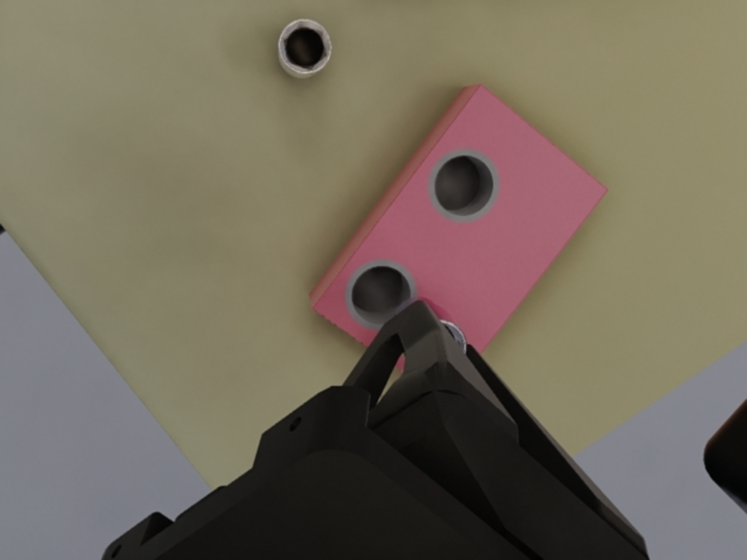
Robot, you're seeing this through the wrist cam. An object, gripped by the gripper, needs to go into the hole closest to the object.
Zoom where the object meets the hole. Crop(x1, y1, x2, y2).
crop(320, 210, 500, 390)
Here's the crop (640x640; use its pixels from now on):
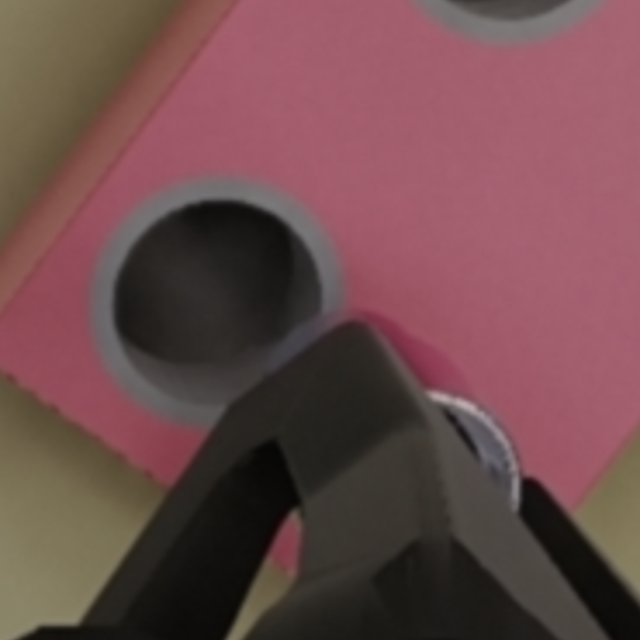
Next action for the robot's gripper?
Swing the object's tail end 5.3° toward the top of the picture, pivoting on its leading end. Shift the object 10 mm to the left and 6 mm toward the top of the picture. Then guide it straight in.
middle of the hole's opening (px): (217, 303)
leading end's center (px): (344, 388)
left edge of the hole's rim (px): (112, 306)
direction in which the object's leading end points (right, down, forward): [-0.15, -0.29, 0.95]
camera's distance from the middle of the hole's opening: 23.3 cm
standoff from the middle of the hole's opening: 6 mm
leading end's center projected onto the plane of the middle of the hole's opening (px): (331, 371)
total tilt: 5.5°
